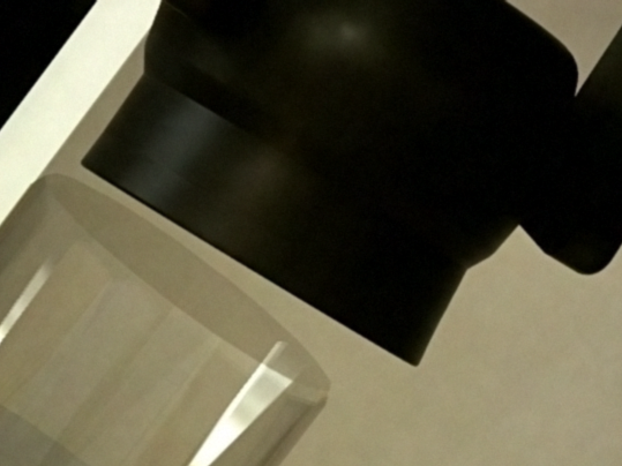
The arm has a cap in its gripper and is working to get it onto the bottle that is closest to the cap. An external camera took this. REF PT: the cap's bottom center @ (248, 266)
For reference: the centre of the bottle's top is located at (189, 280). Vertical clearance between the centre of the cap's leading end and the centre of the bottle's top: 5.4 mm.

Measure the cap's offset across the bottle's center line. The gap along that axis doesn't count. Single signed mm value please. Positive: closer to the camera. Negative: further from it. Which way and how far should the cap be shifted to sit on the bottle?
2.8
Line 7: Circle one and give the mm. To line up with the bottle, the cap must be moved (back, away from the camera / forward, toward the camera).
Forward, toward the camera, 2.8 mm
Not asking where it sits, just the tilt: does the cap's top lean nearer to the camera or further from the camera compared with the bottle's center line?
Further
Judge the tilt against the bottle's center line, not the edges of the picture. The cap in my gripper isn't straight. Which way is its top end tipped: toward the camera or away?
Away from the camera.
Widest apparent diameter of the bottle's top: 357 px
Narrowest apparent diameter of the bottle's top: 53 px
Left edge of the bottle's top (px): (45, 171)
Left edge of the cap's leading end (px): (79, 164)
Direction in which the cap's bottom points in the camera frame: [-0.52, 0.86, 0.00]
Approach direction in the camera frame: [-0.61, 0.78, 0.12]
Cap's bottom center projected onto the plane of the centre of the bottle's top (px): (222, 301)
